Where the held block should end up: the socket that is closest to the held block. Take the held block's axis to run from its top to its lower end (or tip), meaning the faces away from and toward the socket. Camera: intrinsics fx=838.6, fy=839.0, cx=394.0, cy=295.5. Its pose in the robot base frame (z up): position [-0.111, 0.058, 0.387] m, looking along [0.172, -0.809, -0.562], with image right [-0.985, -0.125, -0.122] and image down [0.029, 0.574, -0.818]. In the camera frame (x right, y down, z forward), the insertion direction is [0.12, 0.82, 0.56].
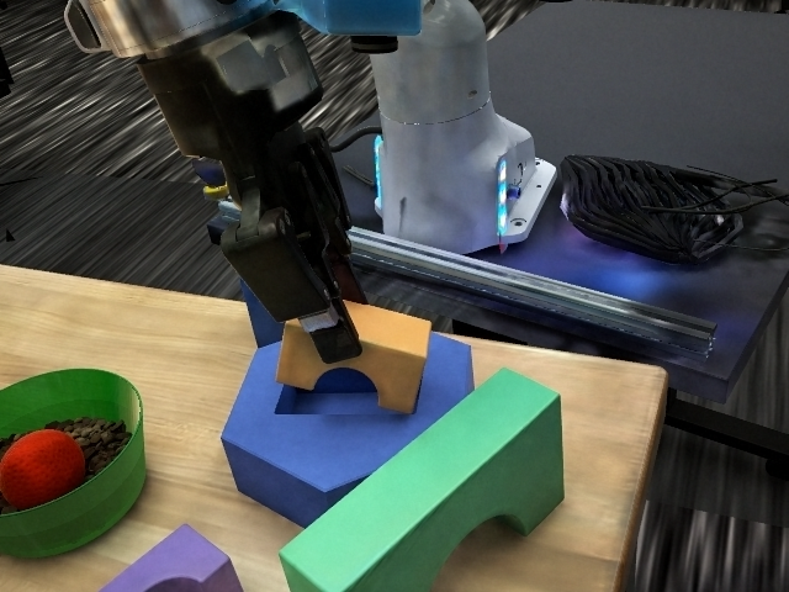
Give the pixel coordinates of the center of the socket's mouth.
(350, 388)
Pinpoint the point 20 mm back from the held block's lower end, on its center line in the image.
(355, 350)
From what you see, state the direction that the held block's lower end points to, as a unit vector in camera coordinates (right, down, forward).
[-0.23, 0.84, 0.49]
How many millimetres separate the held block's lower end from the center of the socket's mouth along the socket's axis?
14.5 mm
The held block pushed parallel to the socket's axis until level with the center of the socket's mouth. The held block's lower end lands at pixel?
(352, 399)
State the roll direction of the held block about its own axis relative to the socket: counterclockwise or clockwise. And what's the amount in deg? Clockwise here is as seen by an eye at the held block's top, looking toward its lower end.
2° counterclockwise
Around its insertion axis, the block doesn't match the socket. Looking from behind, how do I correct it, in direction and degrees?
Clockwise by 2°
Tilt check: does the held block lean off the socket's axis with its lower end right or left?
Left
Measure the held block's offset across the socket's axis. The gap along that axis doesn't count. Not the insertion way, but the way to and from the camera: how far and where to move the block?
9.3 mm farther from the camera
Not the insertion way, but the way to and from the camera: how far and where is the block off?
9.3 mm too close to the camera
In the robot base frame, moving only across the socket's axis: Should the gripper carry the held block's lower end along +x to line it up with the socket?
Yes
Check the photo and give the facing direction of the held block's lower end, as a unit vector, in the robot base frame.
[0.33, 0.12, -0.94]
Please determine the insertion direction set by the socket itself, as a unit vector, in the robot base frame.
[0.00, 0.00, -1.00]
